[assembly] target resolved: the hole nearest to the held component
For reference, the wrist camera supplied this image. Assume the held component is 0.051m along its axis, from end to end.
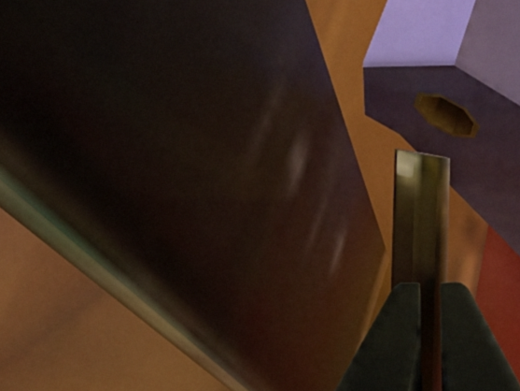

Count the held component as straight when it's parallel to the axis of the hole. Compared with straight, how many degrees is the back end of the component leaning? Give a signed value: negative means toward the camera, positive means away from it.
+23°
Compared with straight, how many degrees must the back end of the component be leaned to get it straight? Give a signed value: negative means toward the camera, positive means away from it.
-23°
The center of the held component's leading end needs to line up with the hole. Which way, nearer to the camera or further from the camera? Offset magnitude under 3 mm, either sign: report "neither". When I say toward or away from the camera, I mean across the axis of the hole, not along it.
neither
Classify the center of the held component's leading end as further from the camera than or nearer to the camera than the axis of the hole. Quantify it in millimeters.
0 mm
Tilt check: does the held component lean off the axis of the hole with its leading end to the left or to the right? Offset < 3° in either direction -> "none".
Left
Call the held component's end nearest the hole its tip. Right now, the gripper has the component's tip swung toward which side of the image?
Left
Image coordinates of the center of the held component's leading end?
[422, 149]
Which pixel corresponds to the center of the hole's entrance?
[446, 116]
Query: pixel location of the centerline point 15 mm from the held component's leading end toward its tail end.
[419, 262]
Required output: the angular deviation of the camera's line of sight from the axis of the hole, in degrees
63°
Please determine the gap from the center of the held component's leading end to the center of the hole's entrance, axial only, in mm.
6 mm
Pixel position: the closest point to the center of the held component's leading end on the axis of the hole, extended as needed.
[434, 153]
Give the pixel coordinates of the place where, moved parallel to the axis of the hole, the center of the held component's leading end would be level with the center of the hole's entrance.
[435, 111]
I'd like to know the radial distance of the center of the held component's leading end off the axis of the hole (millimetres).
2 mm
